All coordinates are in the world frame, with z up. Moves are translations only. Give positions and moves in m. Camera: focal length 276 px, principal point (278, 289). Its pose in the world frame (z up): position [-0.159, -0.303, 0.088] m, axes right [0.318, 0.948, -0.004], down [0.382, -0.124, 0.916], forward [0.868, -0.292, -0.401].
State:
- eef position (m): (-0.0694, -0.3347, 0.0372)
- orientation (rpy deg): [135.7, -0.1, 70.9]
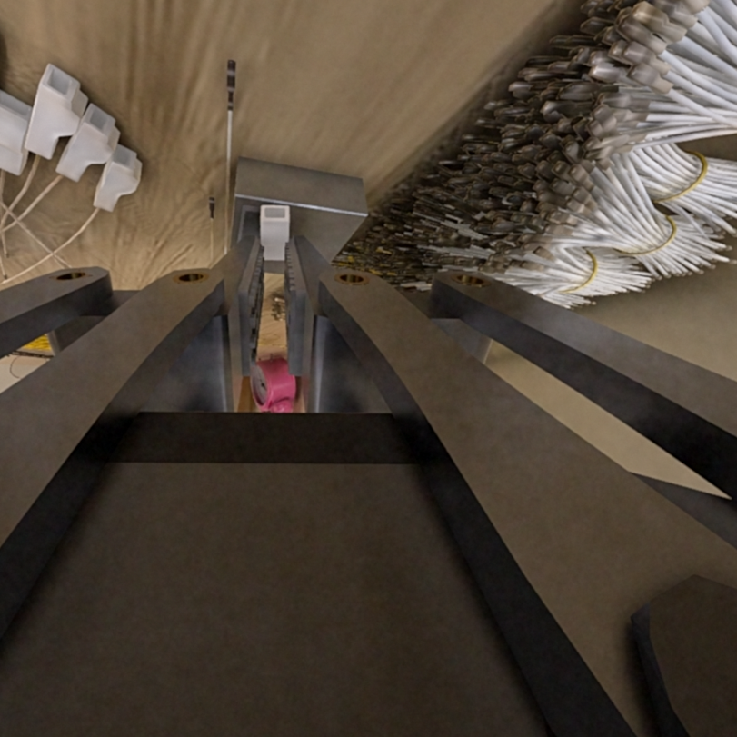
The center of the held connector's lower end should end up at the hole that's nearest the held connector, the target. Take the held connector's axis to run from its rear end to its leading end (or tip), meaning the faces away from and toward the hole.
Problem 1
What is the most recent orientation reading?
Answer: [135.7, -0.1, 70.9]

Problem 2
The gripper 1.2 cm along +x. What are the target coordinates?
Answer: (-0.0574, -0.3347, 0.0372)

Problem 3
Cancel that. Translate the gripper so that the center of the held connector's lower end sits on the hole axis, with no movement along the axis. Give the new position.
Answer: (-0.0622, -0.3450, 0.0372)
